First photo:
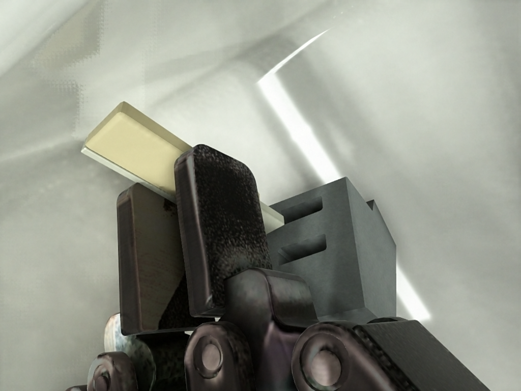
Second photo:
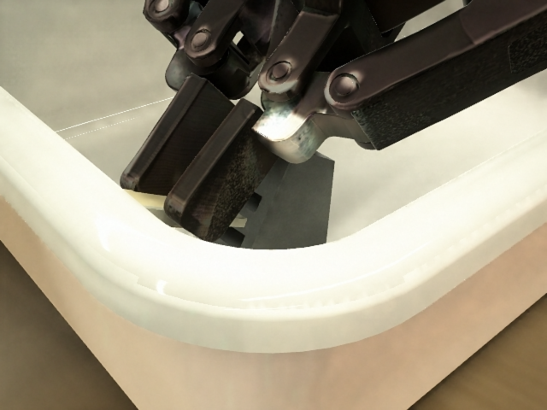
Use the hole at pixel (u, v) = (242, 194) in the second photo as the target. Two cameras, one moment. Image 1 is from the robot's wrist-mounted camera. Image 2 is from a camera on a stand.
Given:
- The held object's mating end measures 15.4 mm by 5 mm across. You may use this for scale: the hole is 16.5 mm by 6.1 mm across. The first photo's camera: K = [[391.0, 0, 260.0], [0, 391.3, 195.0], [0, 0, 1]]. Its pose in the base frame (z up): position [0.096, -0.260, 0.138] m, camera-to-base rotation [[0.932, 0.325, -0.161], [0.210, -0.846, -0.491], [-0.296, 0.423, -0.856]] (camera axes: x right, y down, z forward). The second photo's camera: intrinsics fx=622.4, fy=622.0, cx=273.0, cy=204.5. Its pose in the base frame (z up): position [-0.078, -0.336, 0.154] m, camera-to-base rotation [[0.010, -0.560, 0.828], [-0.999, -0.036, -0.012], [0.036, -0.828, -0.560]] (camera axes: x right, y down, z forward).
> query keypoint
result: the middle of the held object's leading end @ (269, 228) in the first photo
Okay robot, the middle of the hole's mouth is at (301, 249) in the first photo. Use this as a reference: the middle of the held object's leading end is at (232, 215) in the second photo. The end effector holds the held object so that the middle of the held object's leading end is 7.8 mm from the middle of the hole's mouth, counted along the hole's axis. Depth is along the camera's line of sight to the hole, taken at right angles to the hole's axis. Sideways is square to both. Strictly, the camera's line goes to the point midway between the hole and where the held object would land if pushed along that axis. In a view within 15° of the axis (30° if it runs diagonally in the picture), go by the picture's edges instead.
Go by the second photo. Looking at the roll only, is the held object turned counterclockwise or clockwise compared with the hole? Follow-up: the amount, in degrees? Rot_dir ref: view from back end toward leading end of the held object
counterclockwise, 3°
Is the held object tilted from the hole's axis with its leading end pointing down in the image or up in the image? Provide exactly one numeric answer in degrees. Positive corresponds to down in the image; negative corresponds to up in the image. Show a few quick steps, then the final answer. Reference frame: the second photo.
Leading end at (232, 215)
30 mm back along its center line: (169, 209)
If it were straight, that would be at (158, 205)
The difference has a component of 2.0 px down in the image
At about 3.62 px/mm, that's 2.0 / 3.62 = 0.6 mm
Its back end leans asin(0.6 / 30) = 1° that way, so its leading end points up in the image
Answer: -1
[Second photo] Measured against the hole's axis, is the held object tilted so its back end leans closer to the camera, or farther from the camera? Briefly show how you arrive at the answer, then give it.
If it were straight, the held object would be seen about 43° from end-on
It's seen about 35° from end-on
Its back end leans 43 - 35 = 8° closer to the camera, so its leading end points farther from the camera
Answer: closer
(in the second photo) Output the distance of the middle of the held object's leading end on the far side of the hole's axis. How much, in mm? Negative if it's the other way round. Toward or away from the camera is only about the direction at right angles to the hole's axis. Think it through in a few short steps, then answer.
The second photo: leading end at (232, 215), hole at (242, 194)
The first photo: leading end at (269, 228), hole at (301, 249)
Let g be the gap along the axis, d the offset away from the second photo's camera, and s the offset downward in the second photo
s ≈ 7.2 mm
In the second photo it looks 2.1 mm out along the axis: 0.68 g + 0.73 d - 0.02 s = 2.1
In the first photo it looks 1.6 mm across the axis (down is positive): -0.95 d - 0.32 s = 1.6
Solving: g = 7.7 mm, d = -4.1 mm
Answer: -4.1
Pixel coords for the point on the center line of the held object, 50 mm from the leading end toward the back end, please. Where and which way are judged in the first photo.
(123, 140)
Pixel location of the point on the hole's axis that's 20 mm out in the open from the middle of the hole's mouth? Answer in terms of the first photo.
(264, 217)
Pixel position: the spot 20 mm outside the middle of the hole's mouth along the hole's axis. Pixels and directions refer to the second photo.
(198, 186)
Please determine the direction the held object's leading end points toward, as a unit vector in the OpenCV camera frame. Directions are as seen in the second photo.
[0.52, 0.07, 0.85]
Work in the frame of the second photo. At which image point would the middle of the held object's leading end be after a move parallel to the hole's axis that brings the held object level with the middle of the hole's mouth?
(248, 217)
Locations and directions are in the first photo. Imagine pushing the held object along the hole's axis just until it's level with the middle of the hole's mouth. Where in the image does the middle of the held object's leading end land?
(282, 240)
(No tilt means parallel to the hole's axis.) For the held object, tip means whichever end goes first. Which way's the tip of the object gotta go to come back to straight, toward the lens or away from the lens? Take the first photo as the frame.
Away
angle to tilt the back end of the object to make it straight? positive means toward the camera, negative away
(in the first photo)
+4°
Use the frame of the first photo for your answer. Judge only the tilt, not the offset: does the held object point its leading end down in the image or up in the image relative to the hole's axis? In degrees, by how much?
up, 7°
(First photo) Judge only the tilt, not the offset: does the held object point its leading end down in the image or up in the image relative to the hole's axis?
up
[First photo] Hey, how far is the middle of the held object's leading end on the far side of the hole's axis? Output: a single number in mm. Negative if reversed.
+8.2
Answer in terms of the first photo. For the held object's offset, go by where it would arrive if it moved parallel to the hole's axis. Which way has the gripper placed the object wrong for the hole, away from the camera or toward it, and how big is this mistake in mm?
Away from the camera, 8.2 mm.
